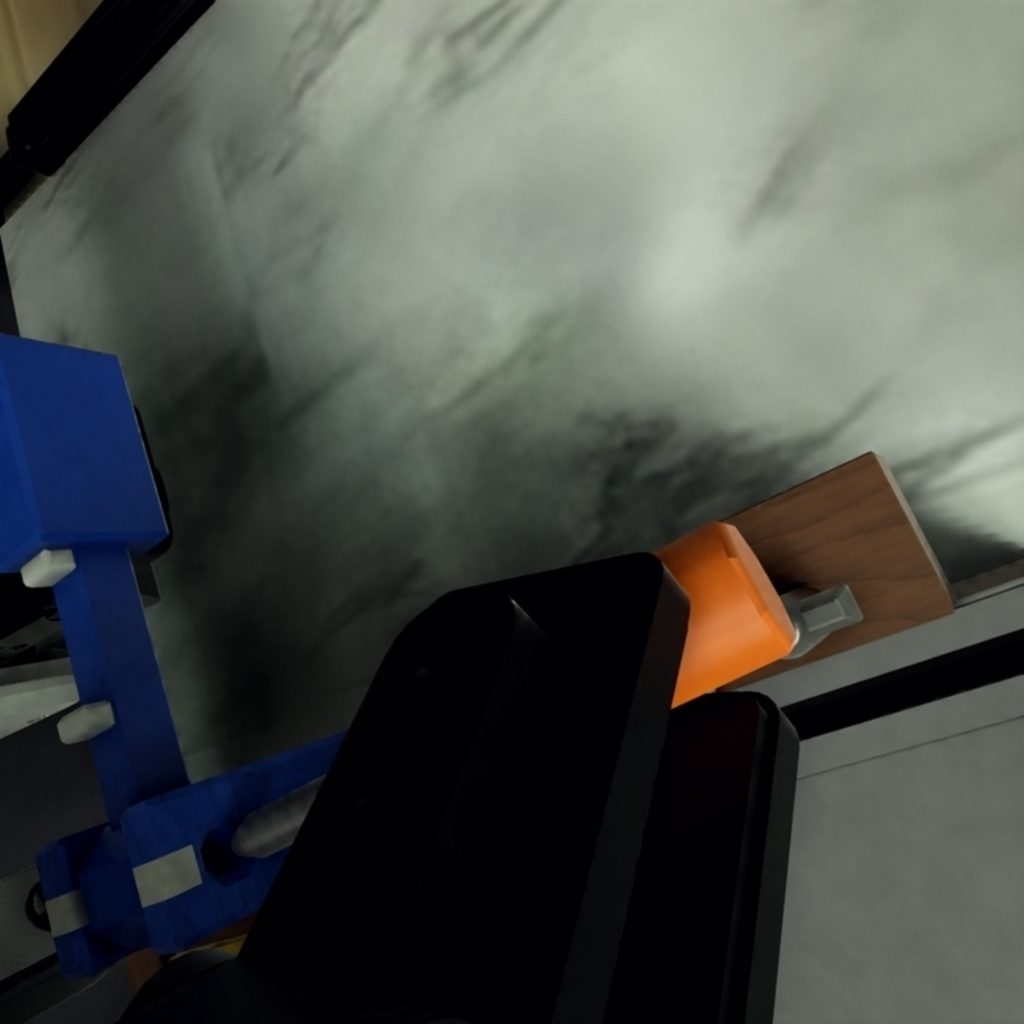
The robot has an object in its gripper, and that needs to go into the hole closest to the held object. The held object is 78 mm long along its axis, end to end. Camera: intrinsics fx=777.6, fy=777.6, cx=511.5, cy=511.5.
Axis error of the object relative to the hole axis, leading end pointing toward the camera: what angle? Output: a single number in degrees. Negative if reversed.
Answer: 7
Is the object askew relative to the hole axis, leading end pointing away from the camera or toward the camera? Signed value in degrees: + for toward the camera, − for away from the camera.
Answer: 7
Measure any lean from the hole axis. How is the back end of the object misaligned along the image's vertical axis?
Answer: Tilted up
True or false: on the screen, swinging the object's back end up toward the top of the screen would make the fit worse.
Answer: True
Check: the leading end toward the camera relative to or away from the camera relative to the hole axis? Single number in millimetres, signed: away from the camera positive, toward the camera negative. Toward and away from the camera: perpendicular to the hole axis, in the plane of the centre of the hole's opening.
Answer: 0.2
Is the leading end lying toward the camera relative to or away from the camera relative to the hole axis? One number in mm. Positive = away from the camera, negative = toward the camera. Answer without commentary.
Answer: 0.2
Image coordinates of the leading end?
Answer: x=238, y=845
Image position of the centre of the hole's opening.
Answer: x=228, y=849
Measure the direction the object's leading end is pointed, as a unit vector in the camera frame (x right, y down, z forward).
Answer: [-0.81, 0.49, 0.33]
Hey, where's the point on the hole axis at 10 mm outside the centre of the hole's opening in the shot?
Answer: x=274, y=832
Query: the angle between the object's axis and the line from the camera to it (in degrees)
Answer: 44
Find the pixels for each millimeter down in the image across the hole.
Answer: 7.7
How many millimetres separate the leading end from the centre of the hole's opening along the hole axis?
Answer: 1.9 mm
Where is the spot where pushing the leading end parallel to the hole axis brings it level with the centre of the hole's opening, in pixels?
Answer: x=229, y=848
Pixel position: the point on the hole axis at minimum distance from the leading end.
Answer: x=236, y=846
